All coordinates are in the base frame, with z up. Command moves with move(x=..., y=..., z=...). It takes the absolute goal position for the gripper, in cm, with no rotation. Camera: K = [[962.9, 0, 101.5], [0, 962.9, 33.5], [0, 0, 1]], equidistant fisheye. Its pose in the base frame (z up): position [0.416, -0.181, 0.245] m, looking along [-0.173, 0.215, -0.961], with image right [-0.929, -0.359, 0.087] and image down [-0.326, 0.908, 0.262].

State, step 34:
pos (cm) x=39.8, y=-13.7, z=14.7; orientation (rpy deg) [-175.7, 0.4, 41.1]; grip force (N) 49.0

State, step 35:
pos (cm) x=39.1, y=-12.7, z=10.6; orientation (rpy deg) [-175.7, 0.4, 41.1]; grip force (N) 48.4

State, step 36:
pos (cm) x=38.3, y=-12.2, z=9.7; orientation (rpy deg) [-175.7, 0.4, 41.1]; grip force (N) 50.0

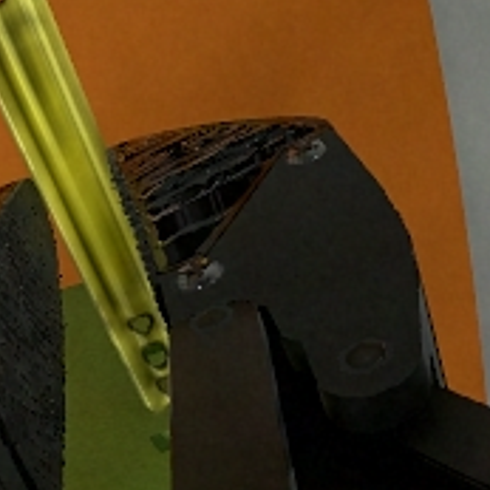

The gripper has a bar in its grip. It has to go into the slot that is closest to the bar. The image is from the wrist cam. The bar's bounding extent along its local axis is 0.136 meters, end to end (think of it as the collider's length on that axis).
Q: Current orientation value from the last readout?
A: [-175.7, 0.4, 41.1]
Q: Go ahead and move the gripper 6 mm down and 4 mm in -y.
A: move(x=38.3, y=-12.6, z=9.1)
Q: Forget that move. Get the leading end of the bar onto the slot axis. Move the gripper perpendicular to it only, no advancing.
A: move(x=38.2, y=-12.3, z=9.9)
